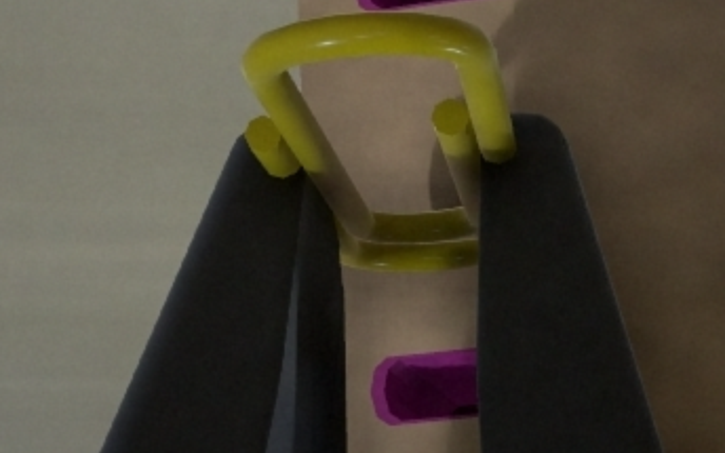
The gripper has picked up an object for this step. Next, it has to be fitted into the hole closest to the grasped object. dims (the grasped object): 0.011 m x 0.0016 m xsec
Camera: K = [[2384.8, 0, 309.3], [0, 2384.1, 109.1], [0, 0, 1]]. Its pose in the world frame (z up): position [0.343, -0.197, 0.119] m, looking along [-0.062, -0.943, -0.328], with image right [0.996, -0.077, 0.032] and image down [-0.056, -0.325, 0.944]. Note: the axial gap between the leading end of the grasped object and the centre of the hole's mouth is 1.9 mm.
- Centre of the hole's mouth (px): (496, 380)
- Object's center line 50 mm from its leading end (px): (333, 35)
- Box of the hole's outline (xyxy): [383, 340, 612, 420]
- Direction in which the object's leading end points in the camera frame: [0.13, 0.22, 0.97]
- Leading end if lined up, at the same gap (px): (488, 373)
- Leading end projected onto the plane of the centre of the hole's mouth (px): (448, 266)

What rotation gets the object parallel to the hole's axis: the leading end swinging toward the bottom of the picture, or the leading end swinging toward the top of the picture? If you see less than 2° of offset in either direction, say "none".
Down

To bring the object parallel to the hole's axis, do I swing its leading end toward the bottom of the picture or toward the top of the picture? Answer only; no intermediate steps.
Down

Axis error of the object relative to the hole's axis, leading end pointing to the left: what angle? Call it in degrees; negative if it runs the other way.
10

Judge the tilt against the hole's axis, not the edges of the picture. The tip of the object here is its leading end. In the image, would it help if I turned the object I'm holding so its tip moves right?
Yes

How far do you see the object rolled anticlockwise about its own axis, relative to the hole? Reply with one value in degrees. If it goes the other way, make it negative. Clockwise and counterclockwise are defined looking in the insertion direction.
0

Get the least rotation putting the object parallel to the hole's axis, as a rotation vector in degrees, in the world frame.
[-6, -1, 10]

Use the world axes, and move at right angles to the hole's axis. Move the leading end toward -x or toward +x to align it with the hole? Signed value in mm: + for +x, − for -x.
2.3

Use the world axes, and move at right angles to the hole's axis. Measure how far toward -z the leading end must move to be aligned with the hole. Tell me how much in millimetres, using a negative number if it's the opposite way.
-6.7

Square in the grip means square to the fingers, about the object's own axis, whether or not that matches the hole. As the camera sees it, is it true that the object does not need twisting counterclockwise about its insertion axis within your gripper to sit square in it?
Yes

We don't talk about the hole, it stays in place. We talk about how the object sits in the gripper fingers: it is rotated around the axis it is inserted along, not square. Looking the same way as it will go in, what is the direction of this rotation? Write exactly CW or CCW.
CCW

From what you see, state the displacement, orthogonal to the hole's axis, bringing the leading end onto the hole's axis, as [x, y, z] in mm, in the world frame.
[2.3, 0.5, 6.7]

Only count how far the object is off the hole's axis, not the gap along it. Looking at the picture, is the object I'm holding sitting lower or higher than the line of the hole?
higher
